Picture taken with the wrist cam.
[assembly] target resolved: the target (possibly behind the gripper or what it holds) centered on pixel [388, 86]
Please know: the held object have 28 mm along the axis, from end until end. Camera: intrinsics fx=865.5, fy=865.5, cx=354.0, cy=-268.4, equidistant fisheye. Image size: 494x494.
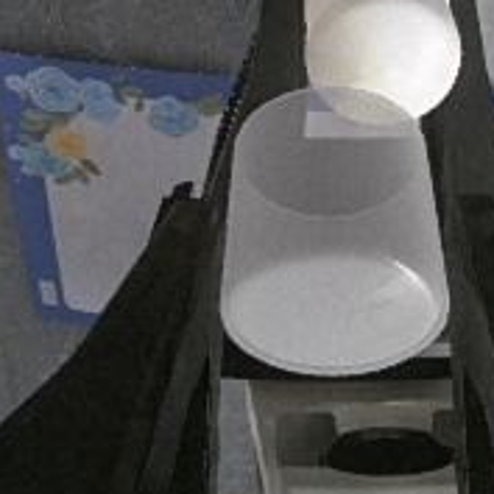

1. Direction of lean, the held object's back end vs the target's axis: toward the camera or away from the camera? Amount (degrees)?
away, 2°
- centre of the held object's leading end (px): (330,157)
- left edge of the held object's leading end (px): (234,160)
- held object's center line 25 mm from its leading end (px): (334,303)
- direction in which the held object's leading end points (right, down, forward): [-0.04, -0.27, 0.96]
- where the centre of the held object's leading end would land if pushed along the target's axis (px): (329,95)
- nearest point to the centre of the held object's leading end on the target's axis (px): (394,147)
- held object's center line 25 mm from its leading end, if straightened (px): (331,299)
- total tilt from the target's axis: 2°
